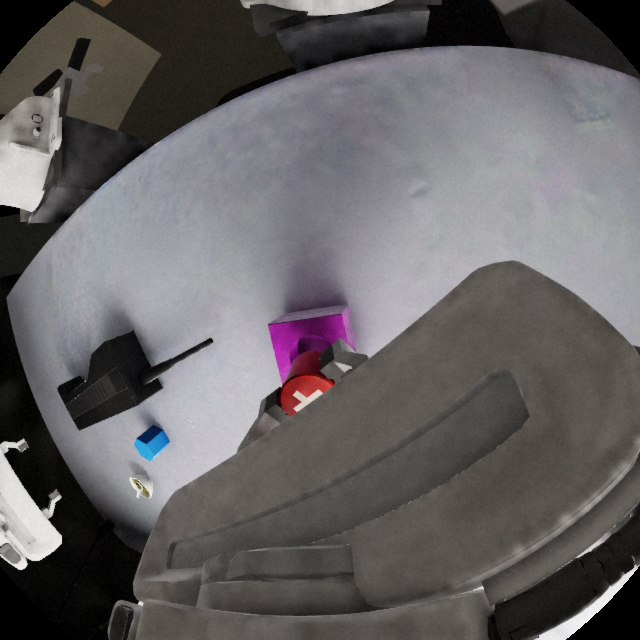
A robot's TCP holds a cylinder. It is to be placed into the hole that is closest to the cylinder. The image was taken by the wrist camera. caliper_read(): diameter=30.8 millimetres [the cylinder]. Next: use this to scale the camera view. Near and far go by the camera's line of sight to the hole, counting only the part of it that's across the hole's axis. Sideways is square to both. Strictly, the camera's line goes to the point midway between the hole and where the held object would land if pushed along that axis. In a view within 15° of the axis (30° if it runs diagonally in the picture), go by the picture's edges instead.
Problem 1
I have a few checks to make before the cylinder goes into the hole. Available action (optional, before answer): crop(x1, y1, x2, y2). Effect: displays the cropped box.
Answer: crop(240, 320, 360, 440)
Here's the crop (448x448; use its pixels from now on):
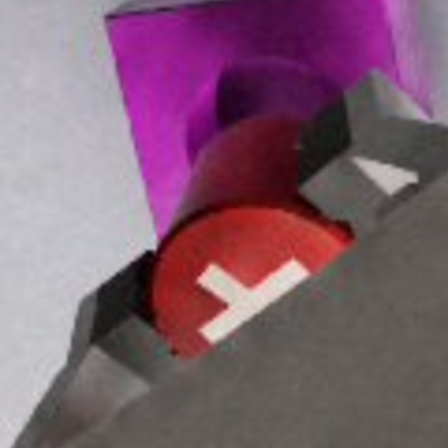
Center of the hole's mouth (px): [273, 145]
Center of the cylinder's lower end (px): [283, 201]
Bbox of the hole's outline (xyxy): [185, 56, 364, 227]
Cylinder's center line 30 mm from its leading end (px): [260, 300]
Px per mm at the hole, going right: 5.9
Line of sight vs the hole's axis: 25°
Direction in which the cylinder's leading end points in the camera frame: [0.09, -0.26, 0.96]
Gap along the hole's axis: 13 mm
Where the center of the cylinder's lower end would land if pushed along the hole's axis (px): [299, 170]
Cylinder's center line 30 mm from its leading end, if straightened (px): [234, 292]
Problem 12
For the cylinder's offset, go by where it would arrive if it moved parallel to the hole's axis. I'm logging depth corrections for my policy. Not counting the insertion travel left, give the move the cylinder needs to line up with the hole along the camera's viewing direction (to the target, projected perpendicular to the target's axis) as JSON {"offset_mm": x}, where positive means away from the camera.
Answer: {"offset_mm": -2}
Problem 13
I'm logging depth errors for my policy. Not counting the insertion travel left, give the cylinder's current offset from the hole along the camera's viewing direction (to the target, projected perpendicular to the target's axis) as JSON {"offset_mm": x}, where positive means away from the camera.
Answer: {"offset_mm": 2}
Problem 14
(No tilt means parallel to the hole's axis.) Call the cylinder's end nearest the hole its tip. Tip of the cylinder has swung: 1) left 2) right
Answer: 1
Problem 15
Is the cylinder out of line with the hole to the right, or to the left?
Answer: right
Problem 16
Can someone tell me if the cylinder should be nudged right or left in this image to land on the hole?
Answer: It should be nudged left.
